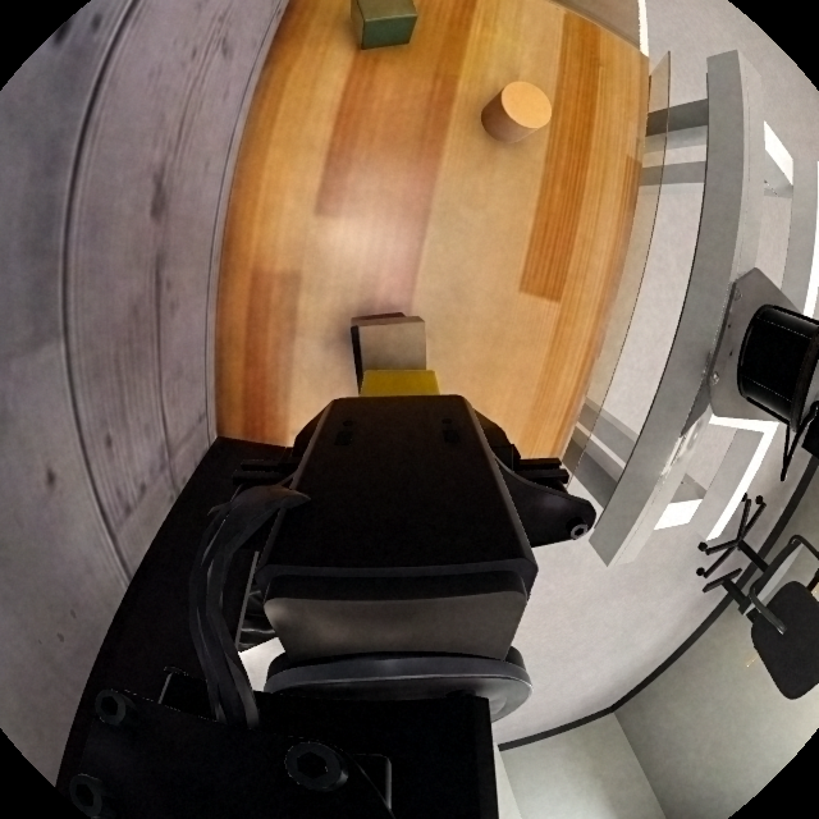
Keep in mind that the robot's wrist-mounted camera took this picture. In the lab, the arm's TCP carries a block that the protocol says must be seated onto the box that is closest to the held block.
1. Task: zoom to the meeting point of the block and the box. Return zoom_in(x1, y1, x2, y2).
zoom_in(280, 260, 490, 470)
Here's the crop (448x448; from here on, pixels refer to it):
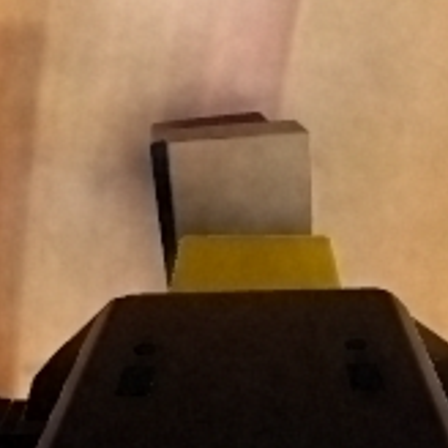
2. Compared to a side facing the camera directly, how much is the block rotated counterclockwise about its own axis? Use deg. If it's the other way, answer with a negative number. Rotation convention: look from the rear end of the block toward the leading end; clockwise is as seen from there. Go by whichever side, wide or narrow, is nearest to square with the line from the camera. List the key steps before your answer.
Across its leading end, its midline runs from [183, 305] to [328, 304]
Square to the camera, that would run from [183, 305] to [328, 304]
So it's rolled about 0°
Answer: 0
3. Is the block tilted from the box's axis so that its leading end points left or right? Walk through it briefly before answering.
Leading end at [255, 304]
10 mm back along its center line: [256, 331]
If it were straight, that would be at [263, 326]
The difference has a component of 8.3 px left
At about 5.61 px/mm, that's 8.3 / 5.61 = 1.5 mm
Its rear end leans asin(1.5 / 10) = 9° that way, so its leading end points right
Answer: Right
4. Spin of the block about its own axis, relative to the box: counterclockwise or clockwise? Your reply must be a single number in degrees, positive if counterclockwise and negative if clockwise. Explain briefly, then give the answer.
Across its leading end, its midline runs from [183, 305] to [328, 304]
Matched to the box, that would run from [183, 308] to [328, 301]
So it's rolled about 3° clockwise
Answer: -3
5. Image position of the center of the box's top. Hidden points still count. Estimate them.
[247, 277]
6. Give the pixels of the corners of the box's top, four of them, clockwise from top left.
[165, 142], [310, 130], [318, 393], [192, 408]
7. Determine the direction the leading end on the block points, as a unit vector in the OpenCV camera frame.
[-0.03, -0.50, 0.87]
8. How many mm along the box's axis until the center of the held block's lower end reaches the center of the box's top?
14.8 mm
